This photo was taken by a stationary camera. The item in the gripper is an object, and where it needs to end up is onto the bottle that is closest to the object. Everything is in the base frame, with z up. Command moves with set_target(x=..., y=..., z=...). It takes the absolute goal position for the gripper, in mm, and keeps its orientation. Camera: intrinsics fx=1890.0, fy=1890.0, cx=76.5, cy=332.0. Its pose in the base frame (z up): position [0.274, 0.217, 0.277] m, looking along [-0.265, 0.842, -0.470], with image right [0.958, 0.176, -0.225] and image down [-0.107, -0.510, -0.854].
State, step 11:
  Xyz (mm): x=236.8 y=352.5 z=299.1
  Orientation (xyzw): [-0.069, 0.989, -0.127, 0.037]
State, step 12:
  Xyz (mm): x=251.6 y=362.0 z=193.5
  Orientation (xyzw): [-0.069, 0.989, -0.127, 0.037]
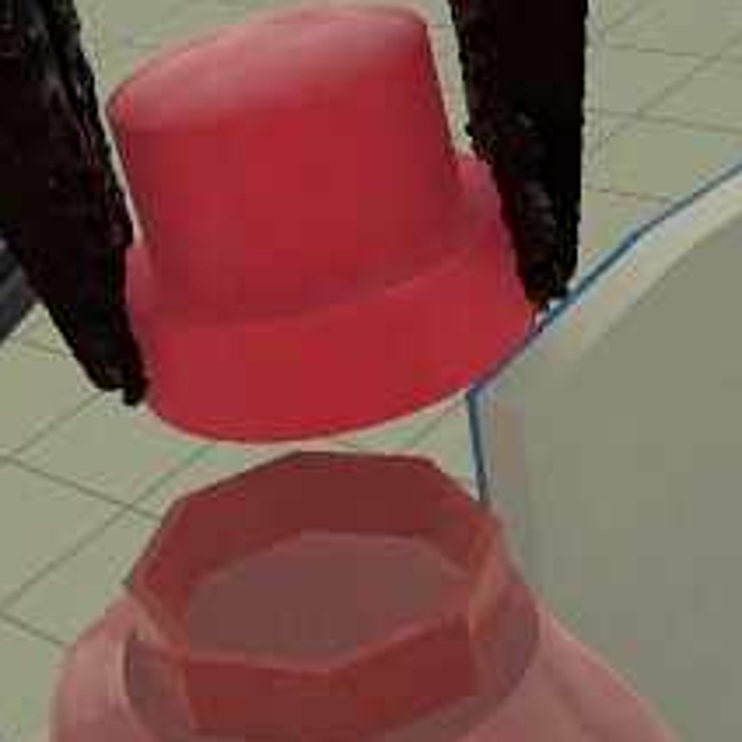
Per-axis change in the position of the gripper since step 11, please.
x=14.8 y=9.5 z=-105.6
